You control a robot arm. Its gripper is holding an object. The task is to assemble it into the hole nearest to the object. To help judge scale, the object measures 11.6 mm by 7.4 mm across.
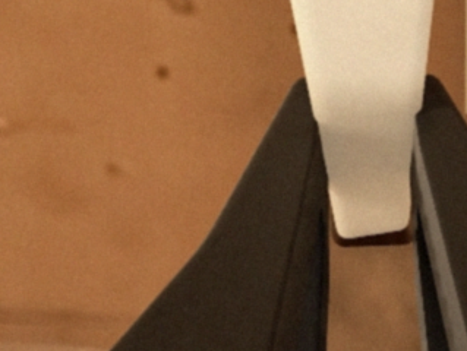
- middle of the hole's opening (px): [373, 217]
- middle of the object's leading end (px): [370, 214]
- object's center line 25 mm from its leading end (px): [368, 166]
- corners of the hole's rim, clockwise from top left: [330, 191], [414, 188], [418, 244], [331, 247]
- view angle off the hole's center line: 22°
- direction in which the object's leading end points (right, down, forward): [0.04, 0.43, 0.90]
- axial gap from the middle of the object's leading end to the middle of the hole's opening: 0.8 mm
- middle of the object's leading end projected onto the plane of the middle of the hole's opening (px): [370, 216]
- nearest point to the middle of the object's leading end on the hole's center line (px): [373, 215]
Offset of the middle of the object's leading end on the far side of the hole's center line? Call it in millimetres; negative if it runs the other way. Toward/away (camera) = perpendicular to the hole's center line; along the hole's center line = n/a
0.3
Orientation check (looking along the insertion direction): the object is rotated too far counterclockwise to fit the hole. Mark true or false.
True
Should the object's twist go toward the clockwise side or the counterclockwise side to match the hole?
clockwise
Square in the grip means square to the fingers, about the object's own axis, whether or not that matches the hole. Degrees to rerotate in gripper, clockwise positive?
+8°
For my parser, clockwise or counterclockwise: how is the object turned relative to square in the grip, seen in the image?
counterclockwise
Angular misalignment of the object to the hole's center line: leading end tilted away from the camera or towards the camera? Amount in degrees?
8° away
